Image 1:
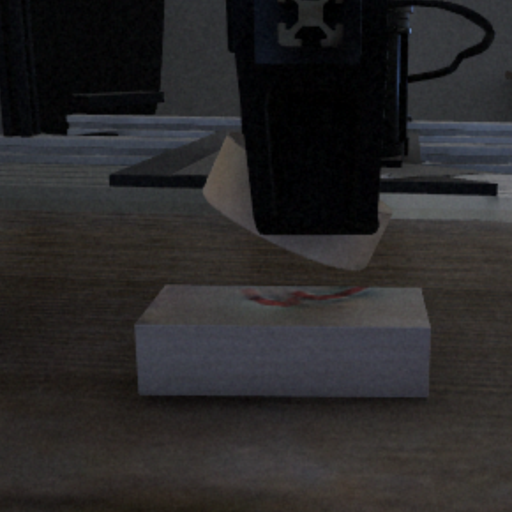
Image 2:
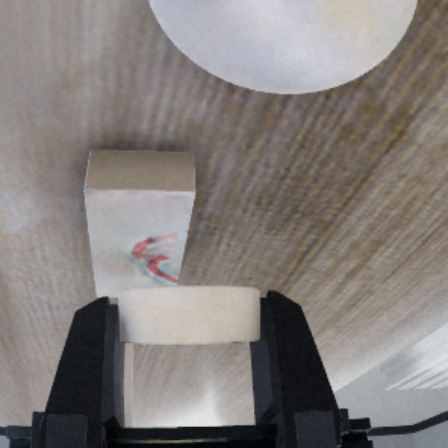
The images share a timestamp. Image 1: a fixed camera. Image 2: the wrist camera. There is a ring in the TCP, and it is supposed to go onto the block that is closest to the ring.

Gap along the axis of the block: 13.2 mm
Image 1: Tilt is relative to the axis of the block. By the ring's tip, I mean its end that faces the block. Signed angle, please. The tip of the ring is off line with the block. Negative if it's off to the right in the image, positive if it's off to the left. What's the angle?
25°
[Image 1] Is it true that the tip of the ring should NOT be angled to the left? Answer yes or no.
yes
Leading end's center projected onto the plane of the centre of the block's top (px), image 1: [285, 284]
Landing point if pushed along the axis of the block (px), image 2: [187, 252]
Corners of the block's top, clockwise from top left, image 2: [82, 189], [196, 192], [175, 299], [96, 297]
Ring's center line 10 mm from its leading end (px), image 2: [189, 323]
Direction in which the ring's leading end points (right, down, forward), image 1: [-0.44, 0.88, 0.18]
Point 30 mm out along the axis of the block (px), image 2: [134, 344]
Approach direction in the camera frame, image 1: [-0.02, 0.97, 0.25]
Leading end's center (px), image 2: [188, 289]
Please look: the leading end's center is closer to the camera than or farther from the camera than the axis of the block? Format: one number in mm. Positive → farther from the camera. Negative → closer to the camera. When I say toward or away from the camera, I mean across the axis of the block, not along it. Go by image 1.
15.7
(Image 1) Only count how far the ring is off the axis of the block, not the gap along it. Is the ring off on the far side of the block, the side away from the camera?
Yes
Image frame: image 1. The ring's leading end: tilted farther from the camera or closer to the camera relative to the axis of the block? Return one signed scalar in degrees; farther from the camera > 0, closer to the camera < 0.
0
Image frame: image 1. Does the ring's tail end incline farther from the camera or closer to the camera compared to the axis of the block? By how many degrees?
0°
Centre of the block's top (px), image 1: [288, 304]
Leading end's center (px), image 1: [285, 229]
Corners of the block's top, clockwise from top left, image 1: [164, 284], [421, 286], [432, 327], [130, 324]
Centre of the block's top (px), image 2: [137, 254]
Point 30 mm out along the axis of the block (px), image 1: [287, 165]
